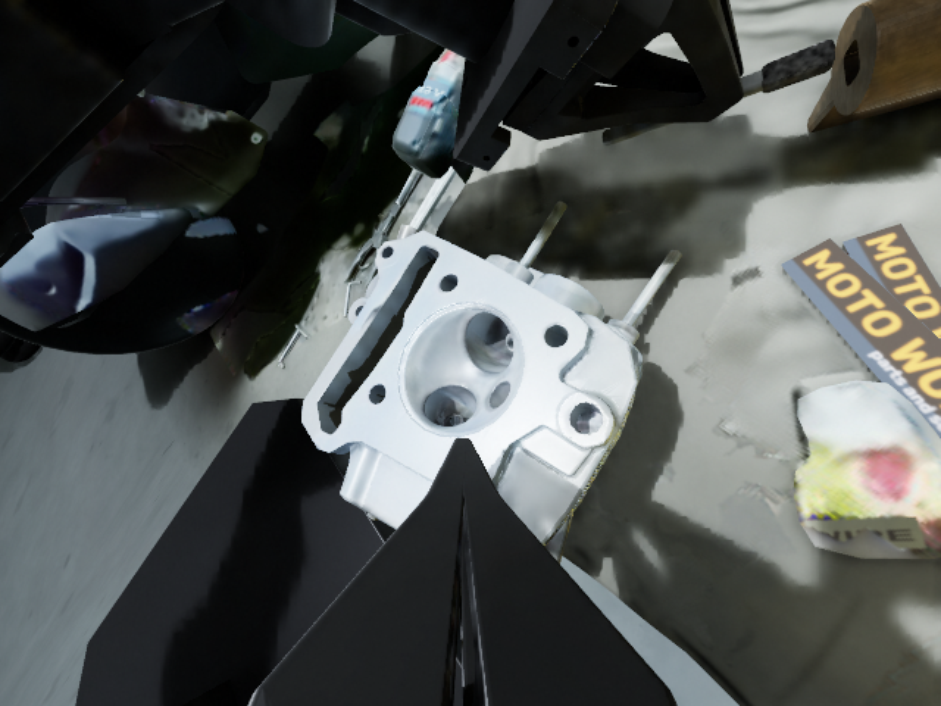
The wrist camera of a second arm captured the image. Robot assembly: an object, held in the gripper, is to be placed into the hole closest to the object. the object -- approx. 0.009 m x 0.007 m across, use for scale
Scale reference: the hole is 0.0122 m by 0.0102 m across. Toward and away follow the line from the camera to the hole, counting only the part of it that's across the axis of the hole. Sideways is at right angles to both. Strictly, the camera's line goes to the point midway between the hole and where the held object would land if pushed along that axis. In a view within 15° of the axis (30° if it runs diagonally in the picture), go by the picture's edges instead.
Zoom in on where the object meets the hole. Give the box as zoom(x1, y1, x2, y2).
zoom(720, 0, 940, 220)
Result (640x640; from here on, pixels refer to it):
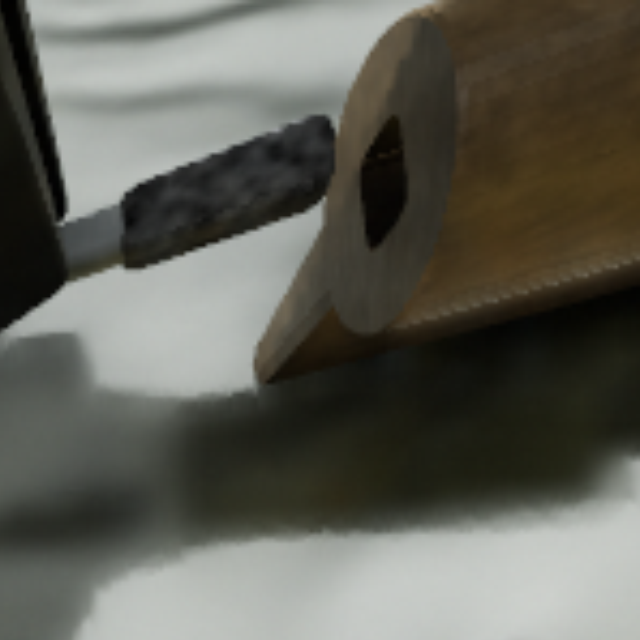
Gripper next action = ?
Swing the object's back end 11.1° towards the camera, pivoting on its leading end. Move the object 0.48 cm down in the image and 0.22 cm away from the camera. Then push it straight in.
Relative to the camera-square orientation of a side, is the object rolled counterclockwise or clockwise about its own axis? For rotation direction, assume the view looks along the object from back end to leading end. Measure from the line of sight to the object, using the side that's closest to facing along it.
counterclockwise
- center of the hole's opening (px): x=382, y=184
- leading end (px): x=331, y=155
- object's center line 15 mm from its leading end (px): x=168, y=216
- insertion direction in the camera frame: [0.89, -0.09, -0.45]
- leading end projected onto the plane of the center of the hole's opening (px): x=397, y=133
